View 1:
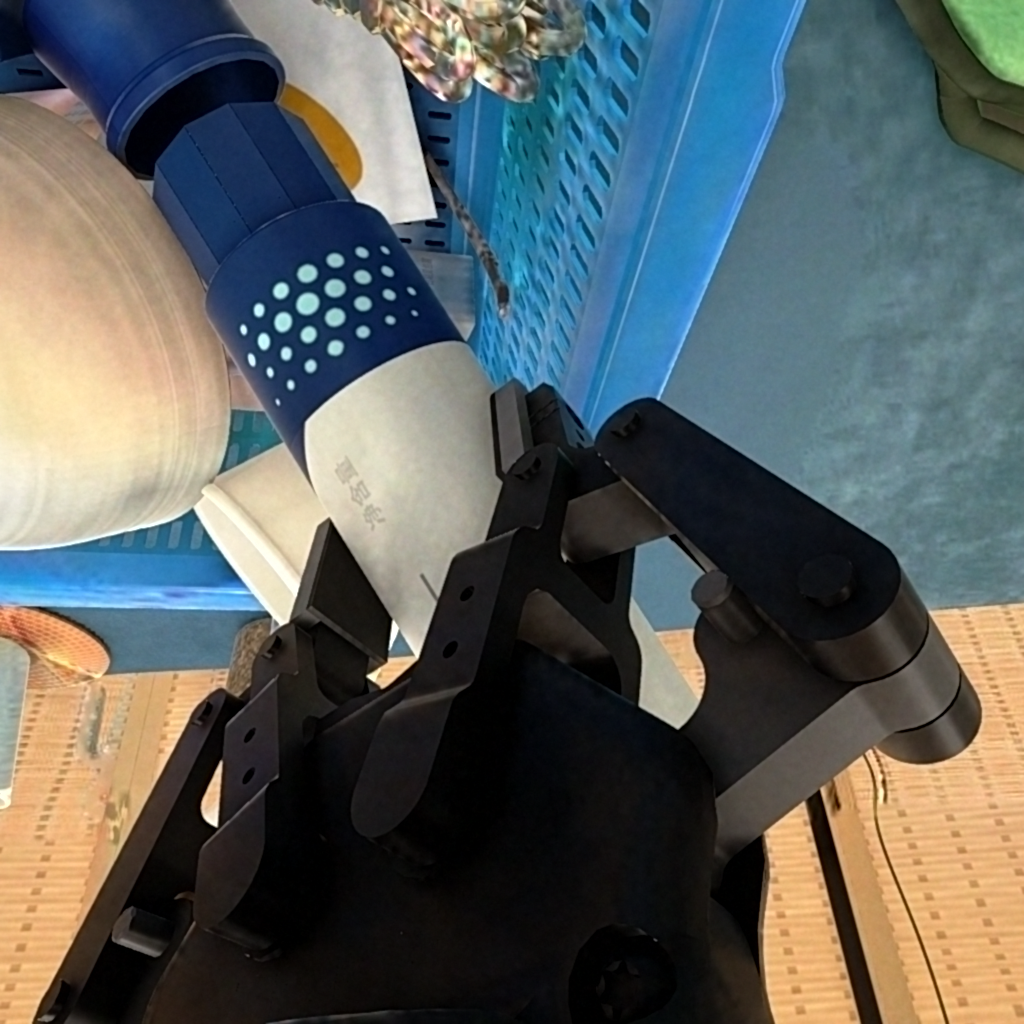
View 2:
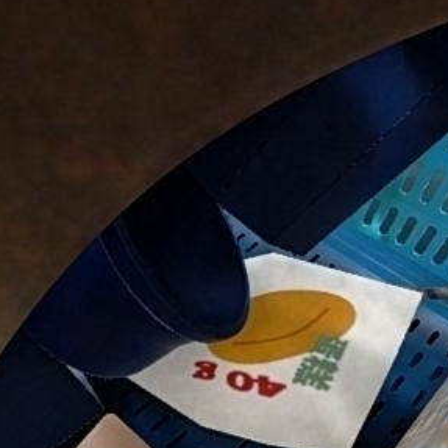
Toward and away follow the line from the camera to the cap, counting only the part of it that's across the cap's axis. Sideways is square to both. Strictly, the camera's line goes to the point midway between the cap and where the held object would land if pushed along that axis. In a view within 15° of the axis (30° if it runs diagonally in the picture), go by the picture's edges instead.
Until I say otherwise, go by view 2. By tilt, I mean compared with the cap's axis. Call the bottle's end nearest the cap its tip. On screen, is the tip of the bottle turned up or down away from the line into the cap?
down
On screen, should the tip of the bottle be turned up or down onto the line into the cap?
up
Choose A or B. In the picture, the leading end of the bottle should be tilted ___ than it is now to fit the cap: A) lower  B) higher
B
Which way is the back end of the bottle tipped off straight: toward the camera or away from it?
The back end is tipped toward the camera.
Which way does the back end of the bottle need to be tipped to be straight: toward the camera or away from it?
The back end needs to be tipped away from the camera.
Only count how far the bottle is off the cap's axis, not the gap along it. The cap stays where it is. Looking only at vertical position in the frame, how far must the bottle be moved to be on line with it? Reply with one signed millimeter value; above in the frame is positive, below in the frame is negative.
-6.2 mm
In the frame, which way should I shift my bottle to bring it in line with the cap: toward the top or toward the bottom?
bottom
